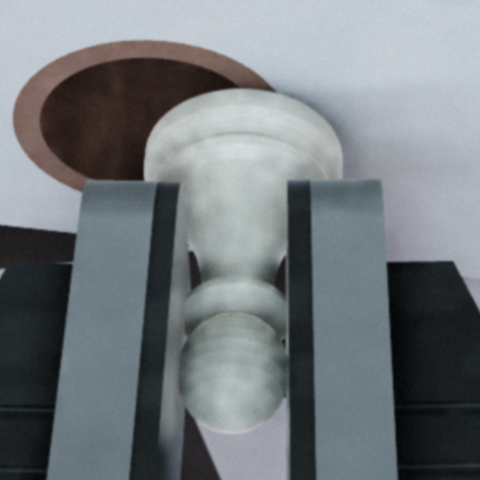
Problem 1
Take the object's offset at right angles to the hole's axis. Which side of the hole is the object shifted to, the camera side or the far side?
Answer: The far side, 1.8 mm.
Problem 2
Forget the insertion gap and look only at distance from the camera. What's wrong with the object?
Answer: Too far from the camera.
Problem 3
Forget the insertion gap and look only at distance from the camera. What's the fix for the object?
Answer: Move it toward the camera.
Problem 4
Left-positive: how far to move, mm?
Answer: 7.7 mm
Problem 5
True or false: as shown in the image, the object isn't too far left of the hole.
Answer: True
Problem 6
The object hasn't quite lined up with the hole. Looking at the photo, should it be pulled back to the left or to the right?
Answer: It should be pulled back to the left.
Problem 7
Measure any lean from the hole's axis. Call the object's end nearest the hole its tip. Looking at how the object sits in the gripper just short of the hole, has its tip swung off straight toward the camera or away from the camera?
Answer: Its tip has swung 7° away from the camera.
